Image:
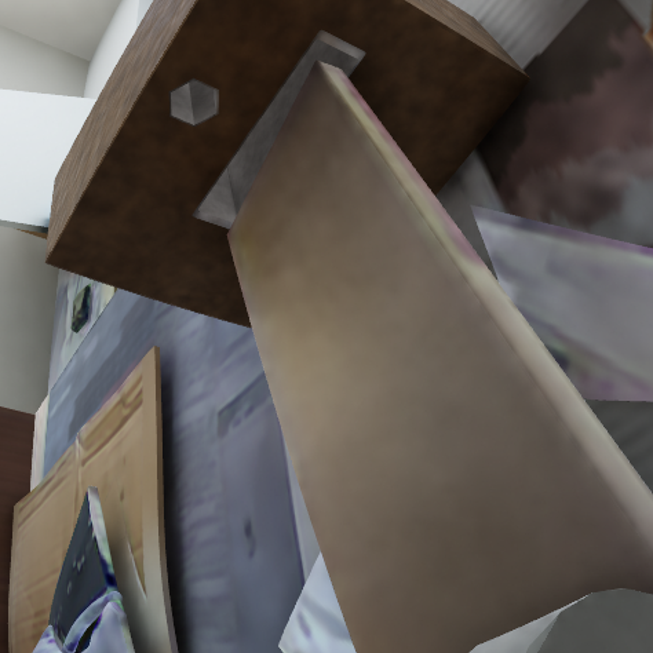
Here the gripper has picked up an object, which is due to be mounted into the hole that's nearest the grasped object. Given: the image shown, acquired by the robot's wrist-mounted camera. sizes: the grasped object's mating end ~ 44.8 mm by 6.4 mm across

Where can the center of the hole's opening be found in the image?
(274, 138)
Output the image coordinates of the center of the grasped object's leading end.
(281, 153)
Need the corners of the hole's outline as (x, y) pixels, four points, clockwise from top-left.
(317, 37), (359, 59), (238, 225), (197, 210)
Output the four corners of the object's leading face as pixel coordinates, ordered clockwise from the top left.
(315, 58), (342, 69), (251, 237), (225, 230)
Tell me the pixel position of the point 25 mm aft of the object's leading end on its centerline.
(310, 218)
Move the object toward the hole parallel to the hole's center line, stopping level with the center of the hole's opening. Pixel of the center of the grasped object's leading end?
(279, 145)
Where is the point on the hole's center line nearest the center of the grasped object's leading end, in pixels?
(276, 146)
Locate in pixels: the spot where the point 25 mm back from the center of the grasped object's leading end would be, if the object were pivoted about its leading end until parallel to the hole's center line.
(305, 230)
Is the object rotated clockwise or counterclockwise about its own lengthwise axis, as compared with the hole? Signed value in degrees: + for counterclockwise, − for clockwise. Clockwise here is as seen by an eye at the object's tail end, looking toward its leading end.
5
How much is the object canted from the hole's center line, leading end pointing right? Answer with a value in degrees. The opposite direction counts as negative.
-4
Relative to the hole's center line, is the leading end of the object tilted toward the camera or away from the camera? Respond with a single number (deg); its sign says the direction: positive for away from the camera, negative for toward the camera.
6
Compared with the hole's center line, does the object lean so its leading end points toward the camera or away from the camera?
away
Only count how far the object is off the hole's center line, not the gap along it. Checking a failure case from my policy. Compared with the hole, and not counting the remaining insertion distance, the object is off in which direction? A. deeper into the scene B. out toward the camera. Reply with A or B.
A
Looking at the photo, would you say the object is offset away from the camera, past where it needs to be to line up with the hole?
Yes
